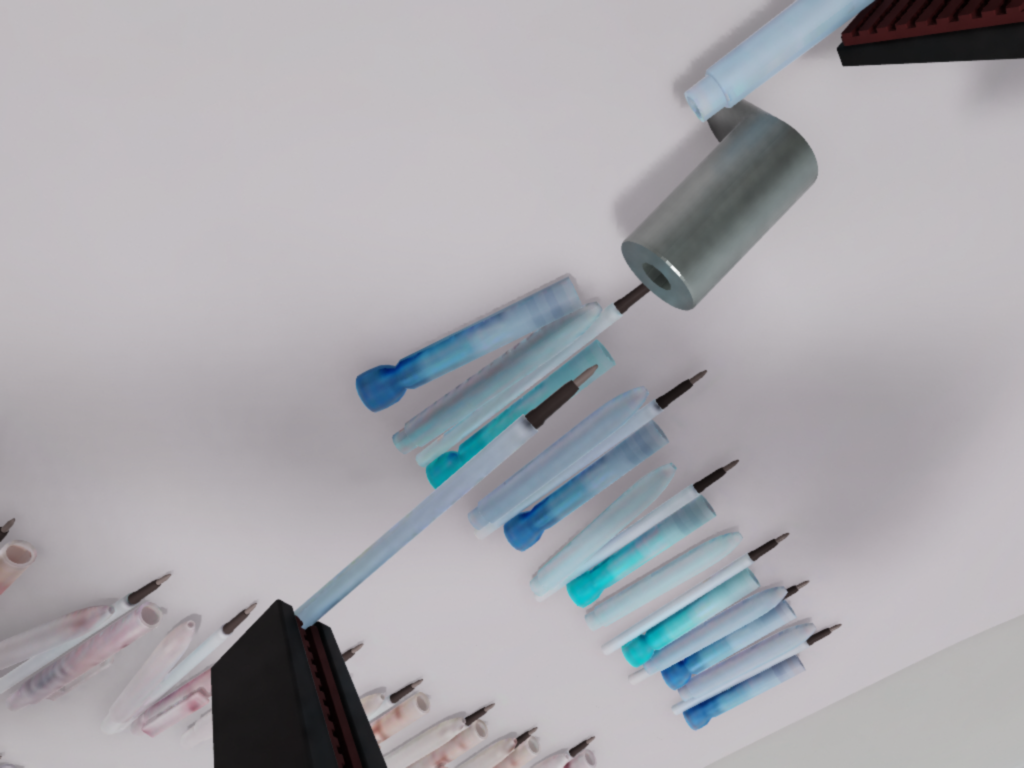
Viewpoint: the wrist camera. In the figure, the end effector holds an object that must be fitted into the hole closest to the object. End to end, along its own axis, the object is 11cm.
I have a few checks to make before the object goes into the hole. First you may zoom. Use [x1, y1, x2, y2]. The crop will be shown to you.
[540, 220, 820, 500]
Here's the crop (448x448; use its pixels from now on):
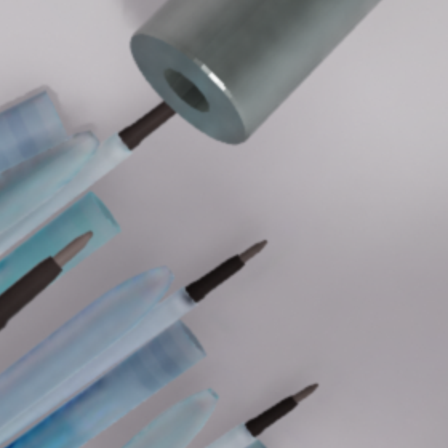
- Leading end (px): [92, 231]
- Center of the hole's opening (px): [186, 90]
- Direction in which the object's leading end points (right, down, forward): [0.75, -0.65, -0.07]
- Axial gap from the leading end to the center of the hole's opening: 25.1 mm
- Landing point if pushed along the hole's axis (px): [209, 111]

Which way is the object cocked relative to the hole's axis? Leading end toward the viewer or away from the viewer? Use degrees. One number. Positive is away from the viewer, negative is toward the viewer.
-7

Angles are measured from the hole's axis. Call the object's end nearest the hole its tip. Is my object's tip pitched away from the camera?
No.

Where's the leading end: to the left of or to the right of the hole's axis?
Right

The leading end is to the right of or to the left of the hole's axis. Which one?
Right
